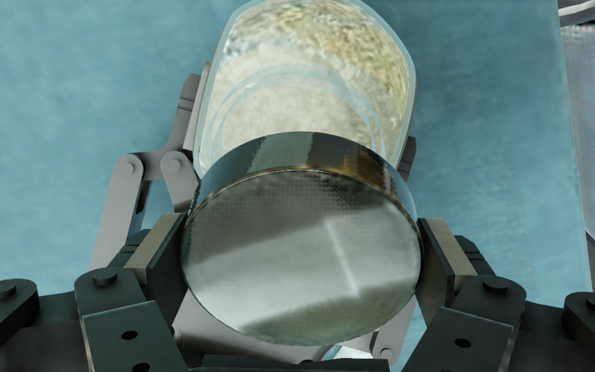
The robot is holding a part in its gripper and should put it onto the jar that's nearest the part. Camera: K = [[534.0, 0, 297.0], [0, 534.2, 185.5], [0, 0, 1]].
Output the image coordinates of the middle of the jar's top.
(293, 166)
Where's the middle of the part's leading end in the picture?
(302, 227)
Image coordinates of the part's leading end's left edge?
(190, 217)
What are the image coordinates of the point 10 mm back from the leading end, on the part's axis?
(301, 251)
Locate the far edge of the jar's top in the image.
(285, 246)
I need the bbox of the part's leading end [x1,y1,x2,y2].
[191, 129, 415, 304]
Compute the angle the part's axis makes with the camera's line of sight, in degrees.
40
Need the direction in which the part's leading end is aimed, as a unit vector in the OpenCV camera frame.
[0.03, -0.58, 0.81]
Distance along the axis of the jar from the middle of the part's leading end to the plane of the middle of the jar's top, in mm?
24.2 mm
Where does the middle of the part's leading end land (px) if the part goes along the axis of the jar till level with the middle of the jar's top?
(305, 192)
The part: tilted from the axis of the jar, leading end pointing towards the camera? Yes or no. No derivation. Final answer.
Yes
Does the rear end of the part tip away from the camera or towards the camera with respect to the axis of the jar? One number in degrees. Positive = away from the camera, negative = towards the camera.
11
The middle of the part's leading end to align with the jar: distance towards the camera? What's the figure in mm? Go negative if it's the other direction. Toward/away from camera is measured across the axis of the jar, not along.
8.7
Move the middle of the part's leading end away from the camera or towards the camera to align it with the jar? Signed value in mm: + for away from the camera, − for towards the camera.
-8.7
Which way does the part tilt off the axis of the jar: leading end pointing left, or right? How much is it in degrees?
2° left
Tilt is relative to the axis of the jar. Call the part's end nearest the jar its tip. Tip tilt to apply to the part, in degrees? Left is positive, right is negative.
-2°
